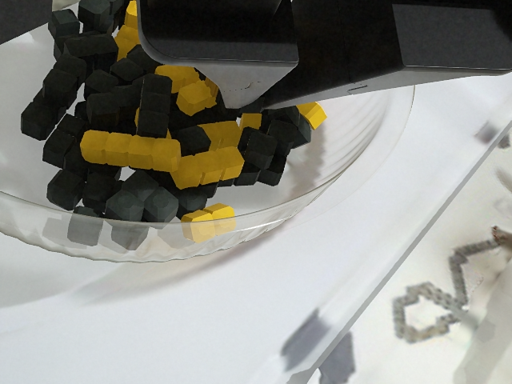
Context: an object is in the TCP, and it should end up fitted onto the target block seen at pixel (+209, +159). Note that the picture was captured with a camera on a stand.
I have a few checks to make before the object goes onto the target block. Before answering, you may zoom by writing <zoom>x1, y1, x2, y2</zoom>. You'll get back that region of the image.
<zoom>150, 40, 320, 210</zoom>
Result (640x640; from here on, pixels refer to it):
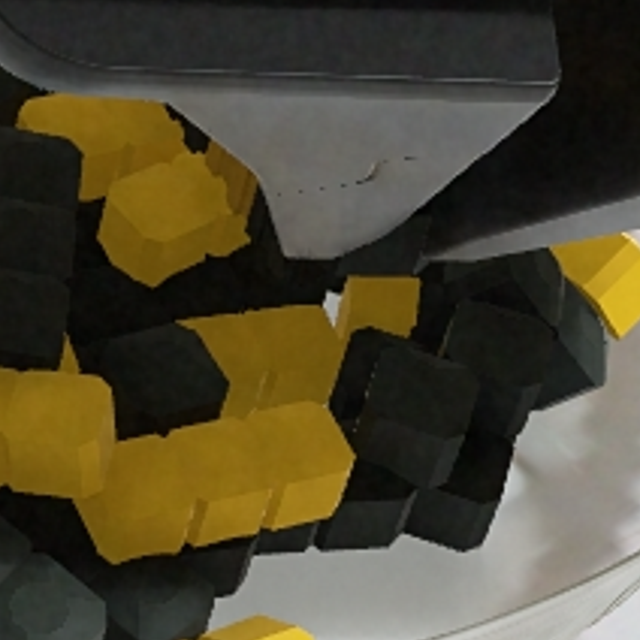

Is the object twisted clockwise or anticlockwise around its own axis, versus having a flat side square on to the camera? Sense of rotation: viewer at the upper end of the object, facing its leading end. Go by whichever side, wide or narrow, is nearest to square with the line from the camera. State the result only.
Anticlockwise

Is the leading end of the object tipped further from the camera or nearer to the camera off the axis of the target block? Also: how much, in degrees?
Further, 1°

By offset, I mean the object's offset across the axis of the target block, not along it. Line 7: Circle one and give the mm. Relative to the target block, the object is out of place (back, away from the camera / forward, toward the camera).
Back, away from the camera, 4.7 mm

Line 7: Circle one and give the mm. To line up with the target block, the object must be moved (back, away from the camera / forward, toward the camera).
Forward, toward the camera, 4.7 mm
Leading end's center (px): [364, 233]
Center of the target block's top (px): [224, 450]
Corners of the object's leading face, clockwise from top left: [299, 190], [409, 192], [430, 277], [318, 276]
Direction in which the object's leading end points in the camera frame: [-0.21, 0.60, 0.77]
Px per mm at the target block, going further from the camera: 9.6
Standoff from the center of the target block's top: 22.1 mm
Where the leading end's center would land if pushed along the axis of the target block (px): [300, 428]
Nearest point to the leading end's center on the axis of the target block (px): [284, 255]
